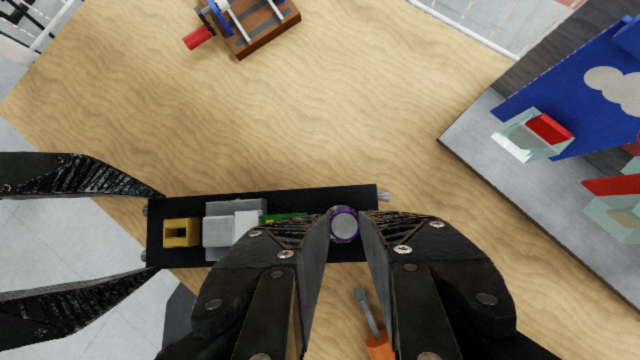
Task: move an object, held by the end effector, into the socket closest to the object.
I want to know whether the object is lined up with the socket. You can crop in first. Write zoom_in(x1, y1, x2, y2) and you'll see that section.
zoom_in(300, 180, 400, 280)
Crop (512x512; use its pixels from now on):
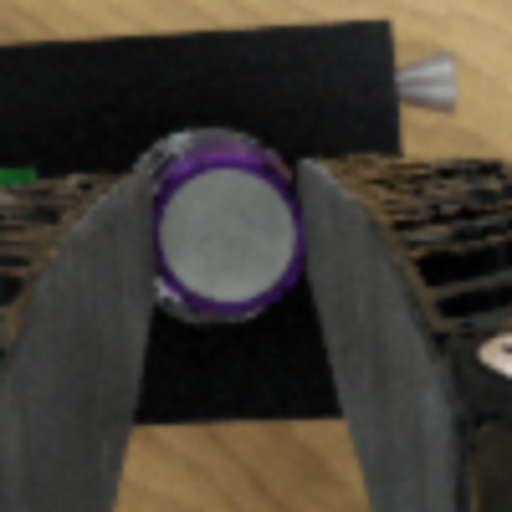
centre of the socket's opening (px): (210,225)
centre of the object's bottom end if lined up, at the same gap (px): (209,227)

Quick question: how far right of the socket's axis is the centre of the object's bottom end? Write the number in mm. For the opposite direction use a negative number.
2.1

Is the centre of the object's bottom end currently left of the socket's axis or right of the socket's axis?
right
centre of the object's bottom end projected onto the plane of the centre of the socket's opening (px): (227,213)
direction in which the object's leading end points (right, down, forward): [0.10, -0.06, 0.99]

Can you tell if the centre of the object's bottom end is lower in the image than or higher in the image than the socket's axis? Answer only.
higher

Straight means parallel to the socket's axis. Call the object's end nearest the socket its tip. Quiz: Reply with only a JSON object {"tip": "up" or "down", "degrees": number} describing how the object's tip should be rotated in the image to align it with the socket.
{"tip": "down", "degrees": 11}

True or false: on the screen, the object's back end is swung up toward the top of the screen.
False
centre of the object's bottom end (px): (227,214)
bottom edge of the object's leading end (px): (228,290)
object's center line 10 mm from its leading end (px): (227,235)
